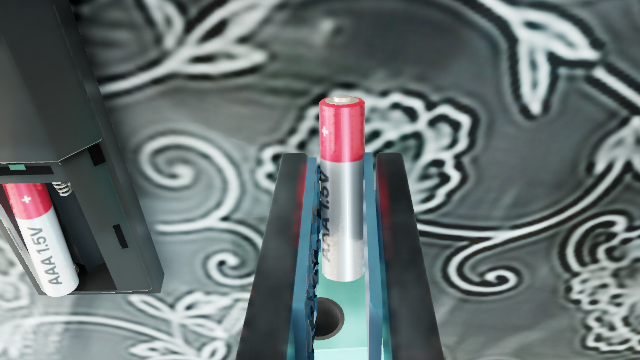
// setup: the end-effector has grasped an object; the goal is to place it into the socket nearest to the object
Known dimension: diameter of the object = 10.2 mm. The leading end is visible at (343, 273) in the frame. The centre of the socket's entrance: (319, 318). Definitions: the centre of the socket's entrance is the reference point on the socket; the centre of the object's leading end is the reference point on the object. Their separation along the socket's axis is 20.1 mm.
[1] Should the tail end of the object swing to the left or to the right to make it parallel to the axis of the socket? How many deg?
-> 1° left

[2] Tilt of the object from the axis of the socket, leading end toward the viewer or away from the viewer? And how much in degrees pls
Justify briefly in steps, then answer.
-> If it were straight, the object would be seen about 37° from end-on
It's seen about 62° from end-on
Its tail end leans 62 - 37 = 25° away from the viewer, so its leading end points toward the viewer
So: 25° toward

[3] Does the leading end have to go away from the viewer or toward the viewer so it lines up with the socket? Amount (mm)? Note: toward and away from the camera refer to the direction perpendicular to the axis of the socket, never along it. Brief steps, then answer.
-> Leading end at (343, 273), socket at (319, 318)
Gap along the axis ≈ 20.1 mm
Pushed straight in, it lands at (344, 319)
Its miss has a component of 2.6 px toward the viewer
Scale that way ≈ 3.2 px/mm
Offset = 2.6 / 3.2 = 0.8 mm
So: 0.8 mm away
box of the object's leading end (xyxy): [322, 264, 364, 284]
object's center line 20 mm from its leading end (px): (342, 197)
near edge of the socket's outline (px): (319, 336)
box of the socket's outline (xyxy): [298, 300, 340, 336]
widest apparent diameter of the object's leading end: 42 px
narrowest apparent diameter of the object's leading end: 20 px
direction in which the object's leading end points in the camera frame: [0.02, 0.94, 0.34]
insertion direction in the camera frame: [0.04, 0.71, 0.71]
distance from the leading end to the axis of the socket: 6.7 mm
